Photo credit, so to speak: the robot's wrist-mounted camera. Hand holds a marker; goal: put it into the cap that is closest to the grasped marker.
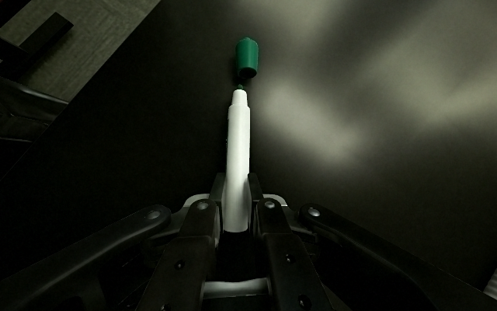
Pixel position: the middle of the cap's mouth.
x=246, y=73

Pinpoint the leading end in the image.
x=240, y=85

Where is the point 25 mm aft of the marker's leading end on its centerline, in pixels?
x=239, y=113

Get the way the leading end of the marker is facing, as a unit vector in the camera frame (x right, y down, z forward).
[0.02, -0.99, 0.16]

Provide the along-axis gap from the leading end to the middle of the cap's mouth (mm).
10.3

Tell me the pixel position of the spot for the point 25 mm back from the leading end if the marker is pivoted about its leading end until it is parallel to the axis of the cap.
x=239, y=115

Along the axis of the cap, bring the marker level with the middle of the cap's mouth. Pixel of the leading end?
x=240, y=73

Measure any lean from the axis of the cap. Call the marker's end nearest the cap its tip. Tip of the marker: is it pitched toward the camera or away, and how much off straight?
Away, 6°

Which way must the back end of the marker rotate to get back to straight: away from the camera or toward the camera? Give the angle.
Away from the camera, 6°
